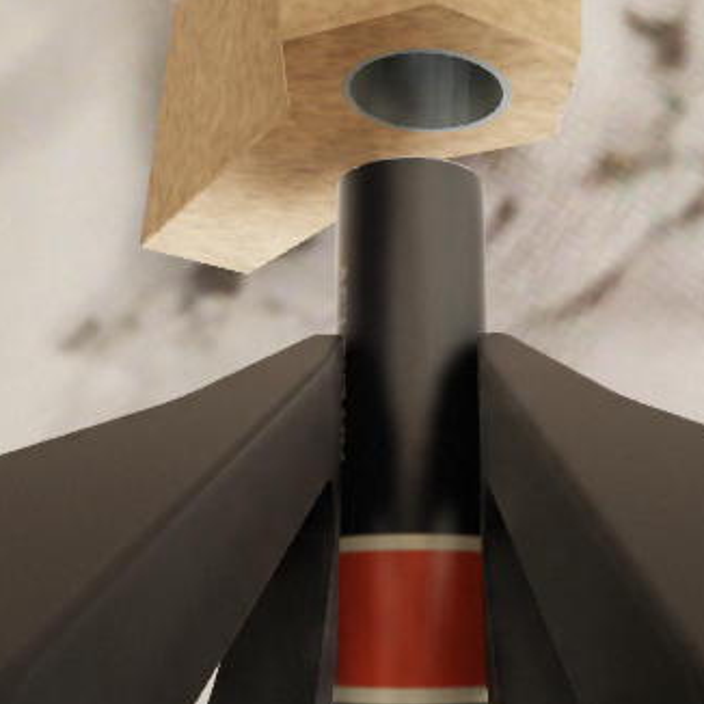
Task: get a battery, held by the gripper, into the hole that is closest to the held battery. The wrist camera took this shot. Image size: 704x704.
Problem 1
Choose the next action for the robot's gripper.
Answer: Tilt the battery's tail end 3° to the left and 4° toward the viewer, pivoting on its leading end. Shift the battery 1.1 mm to the right and 1.0 mm away from the viewer. Then slide it straight in.
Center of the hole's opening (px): [426, 93]
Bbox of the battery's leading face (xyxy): [336, 153, 484, 206]
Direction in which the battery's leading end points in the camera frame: [0.00, -0.95, 0.30]
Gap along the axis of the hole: 10.2 mm
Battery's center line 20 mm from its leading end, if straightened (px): [398, 384]
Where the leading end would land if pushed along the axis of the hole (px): [415, 87]
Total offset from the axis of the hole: 1.5 mm
